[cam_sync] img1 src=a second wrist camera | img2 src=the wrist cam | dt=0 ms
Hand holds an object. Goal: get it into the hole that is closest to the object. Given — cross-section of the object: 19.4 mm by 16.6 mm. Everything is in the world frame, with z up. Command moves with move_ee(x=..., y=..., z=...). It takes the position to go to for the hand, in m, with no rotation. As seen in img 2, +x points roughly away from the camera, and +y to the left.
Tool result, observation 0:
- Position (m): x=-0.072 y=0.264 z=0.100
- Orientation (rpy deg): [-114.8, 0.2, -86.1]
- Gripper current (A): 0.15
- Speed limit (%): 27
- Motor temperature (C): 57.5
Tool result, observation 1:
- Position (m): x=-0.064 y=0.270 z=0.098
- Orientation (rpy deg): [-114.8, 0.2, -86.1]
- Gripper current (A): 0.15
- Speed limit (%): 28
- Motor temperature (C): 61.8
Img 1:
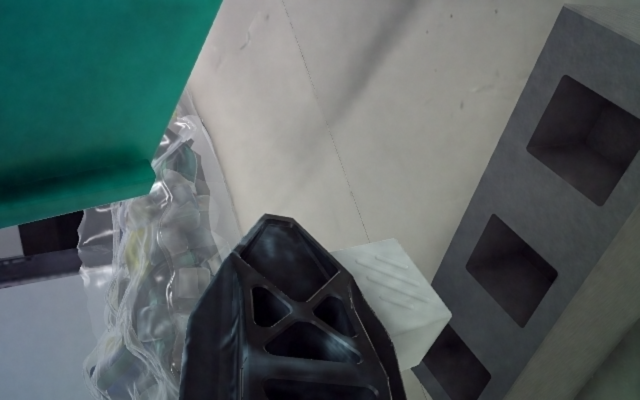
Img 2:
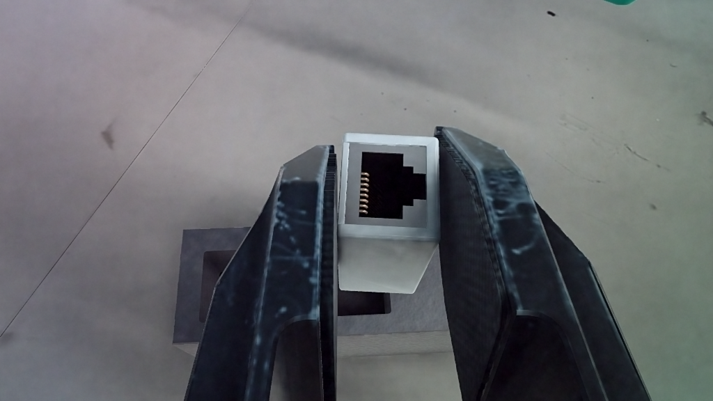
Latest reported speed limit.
28%

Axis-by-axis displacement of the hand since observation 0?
x=0.008 y=0.006 z=-0.002

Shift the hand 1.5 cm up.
move_ee(x=-0.064, y=0.270, z=0.113)
